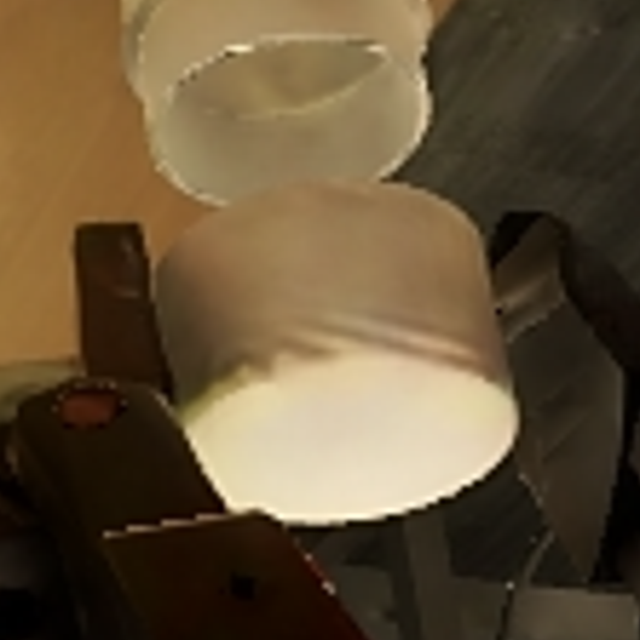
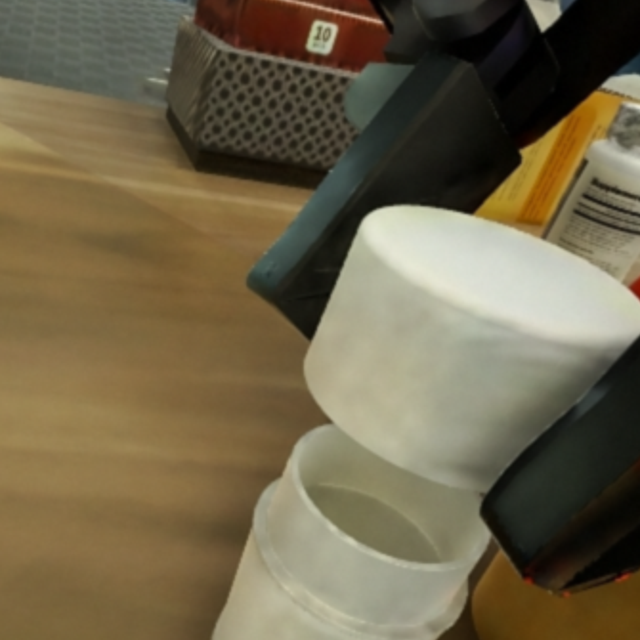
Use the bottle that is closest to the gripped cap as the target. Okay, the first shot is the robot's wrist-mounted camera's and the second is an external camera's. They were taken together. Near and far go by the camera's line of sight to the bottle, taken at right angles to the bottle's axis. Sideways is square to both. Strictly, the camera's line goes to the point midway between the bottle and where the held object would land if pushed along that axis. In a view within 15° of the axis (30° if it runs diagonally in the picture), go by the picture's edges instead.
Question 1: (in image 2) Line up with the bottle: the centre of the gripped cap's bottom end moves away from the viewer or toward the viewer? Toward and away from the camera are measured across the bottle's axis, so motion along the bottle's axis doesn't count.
Away
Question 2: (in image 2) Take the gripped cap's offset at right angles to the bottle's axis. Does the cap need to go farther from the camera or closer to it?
Farther from the camera, by 3 mm.
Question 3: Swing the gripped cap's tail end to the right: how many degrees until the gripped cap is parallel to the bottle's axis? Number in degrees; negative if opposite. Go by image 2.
0
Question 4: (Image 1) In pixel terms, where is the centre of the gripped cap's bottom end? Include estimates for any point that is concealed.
[316, 277]
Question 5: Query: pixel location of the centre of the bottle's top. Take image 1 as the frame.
[289, 129]
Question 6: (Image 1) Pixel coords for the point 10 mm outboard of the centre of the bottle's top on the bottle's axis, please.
[300, 204]
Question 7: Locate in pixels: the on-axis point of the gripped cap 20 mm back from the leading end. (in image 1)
[344, 453]
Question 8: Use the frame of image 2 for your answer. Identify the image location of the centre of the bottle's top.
[390, 487]
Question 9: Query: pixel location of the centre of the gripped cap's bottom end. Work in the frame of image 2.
[429, 401]
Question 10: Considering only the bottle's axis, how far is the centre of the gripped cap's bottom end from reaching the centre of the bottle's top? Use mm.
17 mm
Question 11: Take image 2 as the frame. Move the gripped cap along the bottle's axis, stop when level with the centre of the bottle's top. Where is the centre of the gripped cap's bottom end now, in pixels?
[380, 496]
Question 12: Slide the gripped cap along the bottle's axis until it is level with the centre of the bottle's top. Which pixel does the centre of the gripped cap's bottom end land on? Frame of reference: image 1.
[295, 147]
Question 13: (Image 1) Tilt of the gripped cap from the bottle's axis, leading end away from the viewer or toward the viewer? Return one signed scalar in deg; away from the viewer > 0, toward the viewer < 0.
0
